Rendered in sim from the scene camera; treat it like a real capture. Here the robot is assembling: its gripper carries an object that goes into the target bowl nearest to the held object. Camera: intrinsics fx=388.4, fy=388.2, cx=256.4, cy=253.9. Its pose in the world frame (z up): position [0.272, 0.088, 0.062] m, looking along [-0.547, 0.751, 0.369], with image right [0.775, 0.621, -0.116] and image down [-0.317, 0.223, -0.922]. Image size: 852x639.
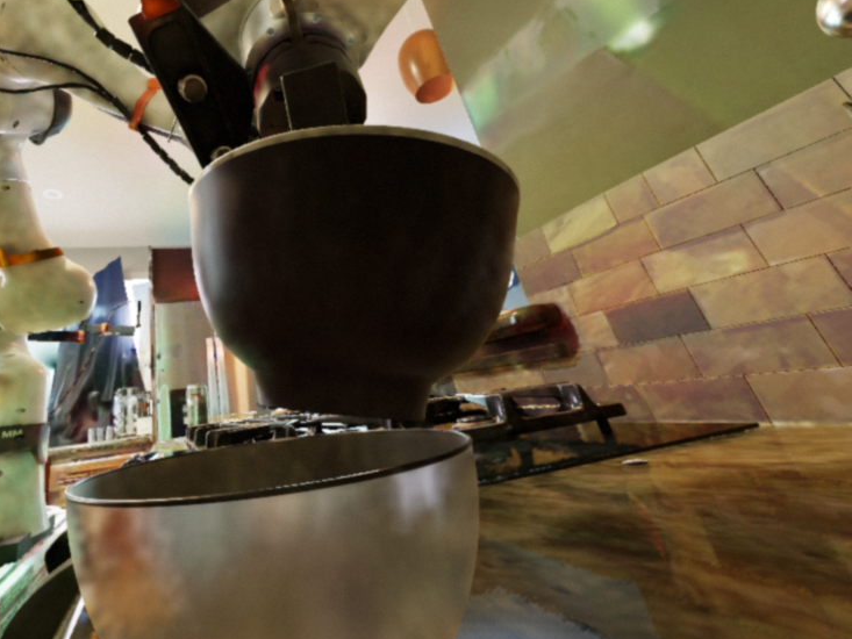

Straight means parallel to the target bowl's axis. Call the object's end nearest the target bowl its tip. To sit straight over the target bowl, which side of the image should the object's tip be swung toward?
Right
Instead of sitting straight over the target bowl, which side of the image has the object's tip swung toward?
Left
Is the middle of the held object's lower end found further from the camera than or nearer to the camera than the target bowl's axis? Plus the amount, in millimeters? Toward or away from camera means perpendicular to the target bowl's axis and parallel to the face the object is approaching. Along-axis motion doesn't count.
Hard to tell from this view: probably between 13.0 mm nearer and 1.0 mm nearer. A closer look or another angle would help.
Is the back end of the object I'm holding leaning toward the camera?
Yes.
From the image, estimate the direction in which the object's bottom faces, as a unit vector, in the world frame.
[-0.19, -0.07, -0.98]
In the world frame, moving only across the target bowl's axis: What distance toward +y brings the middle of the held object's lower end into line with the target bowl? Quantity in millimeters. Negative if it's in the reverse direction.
-8.0
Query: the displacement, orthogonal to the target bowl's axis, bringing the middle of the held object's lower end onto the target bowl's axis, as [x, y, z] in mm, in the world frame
[-23.9, -8.0, 0.0]
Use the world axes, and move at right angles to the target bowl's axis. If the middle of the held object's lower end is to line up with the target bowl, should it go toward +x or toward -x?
-x
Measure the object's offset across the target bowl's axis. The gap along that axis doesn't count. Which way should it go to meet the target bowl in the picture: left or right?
Left
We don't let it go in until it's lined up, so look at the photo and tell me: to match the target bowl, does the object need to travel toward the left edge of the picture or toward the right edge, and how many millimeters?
Toward the left edge, 24.4 mm
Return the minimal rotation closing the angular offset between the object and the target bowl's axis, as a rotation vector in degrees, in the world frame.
[4, -11, 0]
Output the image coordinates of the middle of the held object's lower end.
[338, 410]
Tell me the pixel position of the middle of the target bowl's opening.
[269, 454]
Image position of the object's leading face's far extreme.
[332, 406]
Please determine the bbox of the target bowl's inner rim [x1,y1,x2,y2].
[70, 430, 467, 500]
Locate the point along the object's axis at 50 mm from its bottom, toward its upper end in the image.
[340, 262]
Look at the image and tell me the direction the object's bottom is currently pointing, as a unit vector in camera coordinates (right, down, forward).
[-0.08, 0.95, -0.31]
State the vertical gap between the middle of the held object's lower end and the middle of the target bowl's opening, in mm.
10.9 mm
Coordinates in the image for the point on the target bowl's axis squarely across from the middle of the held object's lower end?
[265, 419]
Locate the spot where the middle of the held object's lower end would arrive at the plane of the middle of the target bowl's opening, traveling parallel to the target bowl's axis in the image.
[345, 447]
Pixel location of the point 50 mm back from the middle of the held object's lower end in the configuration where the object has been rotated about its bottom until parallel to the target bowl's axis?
[312, 265]
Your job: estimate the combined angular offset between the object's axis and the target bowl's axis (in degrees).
12°
